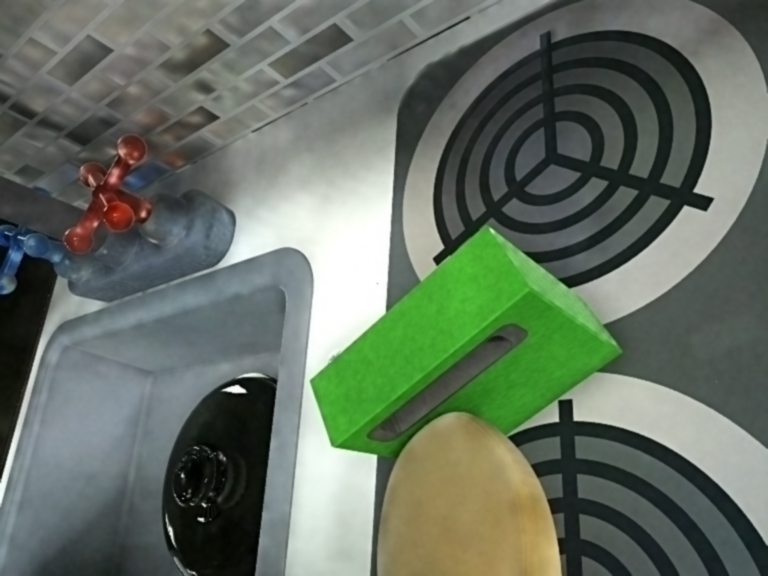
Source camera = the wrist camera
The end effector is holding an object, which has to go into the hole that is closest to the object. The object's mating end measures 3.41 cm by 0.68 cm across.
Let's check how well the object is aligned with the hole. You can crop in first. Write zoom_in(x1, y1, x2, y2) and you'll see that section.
zoom_in(210, 236, 550, 576)
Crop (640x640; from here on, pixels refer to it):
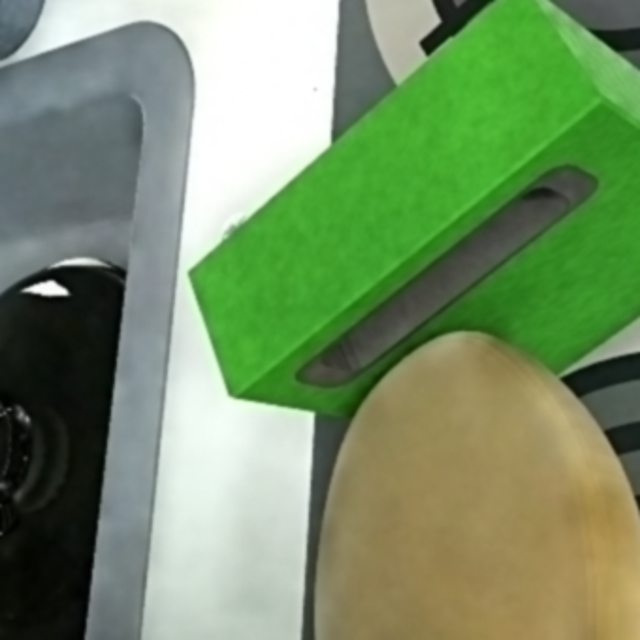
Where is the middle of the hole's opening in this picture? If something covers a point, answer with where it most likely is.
(441, 284)
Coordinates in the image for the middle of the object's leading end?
(414, 360)
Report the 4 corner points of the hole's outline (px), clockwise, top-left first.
(311, 363), (539, 182), (577, 202), (357, 373)
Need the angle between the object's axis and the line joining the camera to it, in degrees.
56
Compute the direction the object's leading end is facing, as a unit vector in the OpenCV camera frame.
[-0.15, -0.66, 0.74]
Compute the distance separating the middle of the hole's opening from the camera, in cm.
13.5 cm
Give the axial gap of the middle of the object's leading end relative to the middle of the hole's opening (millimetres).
1
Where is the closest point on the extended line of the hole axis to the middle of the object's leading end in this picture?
(446, 294)
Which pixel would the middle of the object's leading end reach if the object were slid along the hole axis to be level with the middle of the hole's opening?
(409, 351)
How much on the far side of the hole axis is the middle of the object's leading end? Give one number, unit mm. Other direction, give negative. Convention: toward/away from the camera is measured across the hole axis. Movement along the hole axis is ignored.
13
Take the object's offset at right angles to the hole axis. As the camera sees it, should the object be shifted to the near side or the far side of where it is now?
the near side
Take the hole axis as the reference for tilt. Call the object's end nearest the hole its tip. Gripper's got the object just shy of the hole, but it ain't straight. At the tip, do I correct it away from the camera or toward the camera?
Toward
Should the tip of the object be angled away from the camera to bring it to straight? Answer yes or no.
no
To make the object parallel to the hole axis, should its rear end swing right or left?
Right
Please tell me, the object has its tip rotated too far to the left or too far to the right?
Too far to the right.
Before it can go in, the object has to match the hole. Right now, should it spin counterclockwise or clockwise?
clockwise
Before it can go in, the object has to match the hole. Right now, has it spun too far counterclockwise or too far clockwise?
counterclockwise
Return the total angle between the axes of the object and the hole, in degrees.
14
